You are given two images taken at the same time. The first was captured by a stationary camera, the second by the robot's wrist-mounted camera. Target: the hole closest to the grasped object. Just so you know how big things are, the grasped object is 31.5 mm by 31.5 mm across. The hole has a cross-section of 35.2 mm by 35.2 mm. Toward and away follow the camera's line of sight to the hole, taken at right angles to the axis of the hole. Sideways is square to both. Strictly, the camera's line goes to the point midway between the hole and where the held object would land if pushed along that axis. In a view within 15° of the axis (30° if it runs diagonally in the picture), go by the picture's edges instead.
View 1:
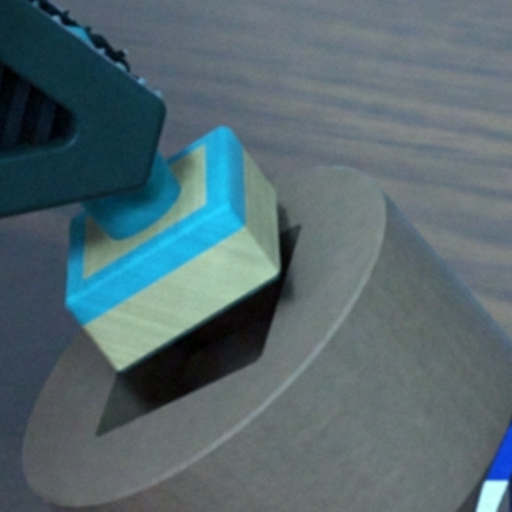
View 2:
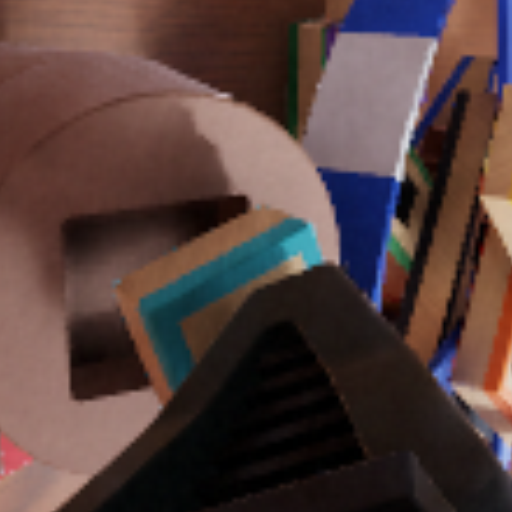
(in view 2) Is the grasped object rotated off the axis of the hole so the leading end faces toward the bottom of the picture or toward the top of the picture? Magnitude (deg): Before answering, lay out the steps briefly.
Leading end at [216, 317]
10 mm back along its center line: [244, 335]
If it were straight, that would be at [242, 340]
The difference has a component of 5.1 px toward the top of the picture
At about 5.97 px/mm, that's 5.1 / 5.97 = 0.9 mm
Its tail end leans asin(0.9 / 10) = 5° that way, so its leading end points toward the bottom of the picture
Final answer: Down, 5 degrees
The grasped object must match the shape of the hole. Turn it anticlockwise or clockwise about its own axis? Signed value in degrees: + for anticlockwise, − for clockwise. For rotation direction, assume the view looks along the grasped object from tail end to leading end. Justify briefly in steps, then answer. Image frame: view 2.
Across its leading end, its midline runs from [140, 360] to [289, 275]
Matched to the hole, that would run from [134, 334] to [293, 300]
So it's rolled about 18° anticlockwise
Final answer: -18
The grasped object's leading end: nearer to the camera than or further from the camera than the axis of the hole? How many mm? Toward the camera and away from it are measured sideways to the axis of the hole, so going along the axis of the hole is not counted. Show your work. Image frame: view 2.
View 2: leading end at [216, 317], hole at [159, 298]
View 1: leading end at [200, 284], hole at [199, 329]
Let g be the gap along the axis, d the offset away from view 2's camera, and s the offset downward in view 2
s ≈ -4.5 mm
In view 2 it looks 9.3 mm out along the axis: 0.53 g + 0.85 d + 0.02 s = 9.3
In view 1 it looks 5.3 mm out along the axis: 0.91 g - 0.41 d - 0.04 s = 5.3
Solving: g = 8.3 mm, d = 5.9 mm
Final answer: Further, 5.9 mm
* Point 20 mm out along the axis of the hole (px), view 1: [122, 246]
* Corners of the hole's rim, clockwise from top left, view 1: [141, 301], [303, 221], [260, 359], [93, 439]
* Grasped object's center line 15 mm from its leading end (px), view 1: [147, 214]
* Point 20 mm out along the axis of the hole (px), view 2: [207, 344]
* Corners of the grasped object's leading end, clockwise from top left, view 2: [108, 282], [264, 199], [312, 346], [170, 431]
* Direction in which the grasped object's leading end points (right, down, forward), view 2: [-0.55, -0.20, 0.81]
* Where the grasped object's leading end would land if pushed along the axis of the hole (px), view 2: [197, 299]
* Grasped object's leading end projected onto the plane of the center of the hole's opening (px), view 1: [231, 318]
